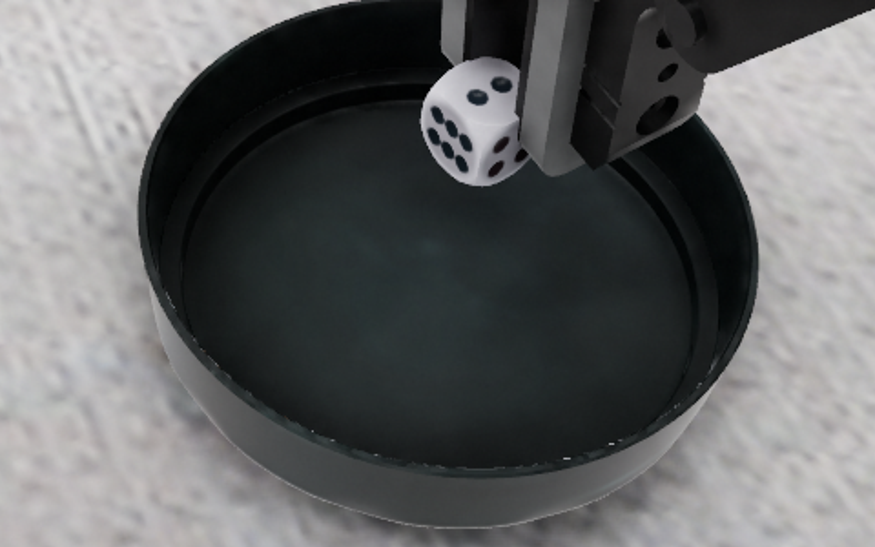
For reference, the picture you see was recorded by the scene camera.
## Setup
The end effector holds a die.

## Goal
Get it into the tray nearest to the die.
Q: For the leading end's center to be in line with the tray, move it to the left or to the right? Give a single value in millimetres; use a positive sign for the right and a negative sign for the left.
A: -1.2
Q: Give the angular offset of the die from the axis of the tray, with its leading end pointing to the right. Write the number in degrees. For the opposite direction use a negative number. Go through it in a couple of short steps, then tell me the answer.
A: Leading end at (477, 151)
10 mm back along its center line: (488, 98)
If it were straight, that would be at (487, 97)
The difference has a component of 0.6 px to the right
At about 7.91 px/mm, that's 0.6 / 7.91 = 0.1 mm
Its back end leans asin(0.1 / 10) = 1° that way, so its leading end points to the left
Answer: -1
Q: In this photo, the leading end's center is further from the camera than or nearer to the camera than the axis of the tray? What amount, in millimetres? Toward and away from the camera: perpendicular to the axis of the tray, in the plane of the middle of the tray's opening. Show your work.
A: Leading end at (477, 151), tray at (456, 211)
Gap along the axis ≈ 3.6 mm
Pushed straight in, it lands at (473, 169)
Its miss has a component of 44.7 px further from the camera
Scale that way ≈ 5.69 px/mm
Offset = 44.7 / 5.69 = 7.9 mm
Answer: Further, 7.9 mm
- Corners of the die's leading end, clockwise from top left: (416, 141), (482, 106), (537, 160), (472, 197)
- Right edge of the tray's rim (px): (751, 269)
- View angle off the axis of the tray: 41°
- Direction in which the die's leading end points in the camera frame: [-0.16, 0.57, 0.81]
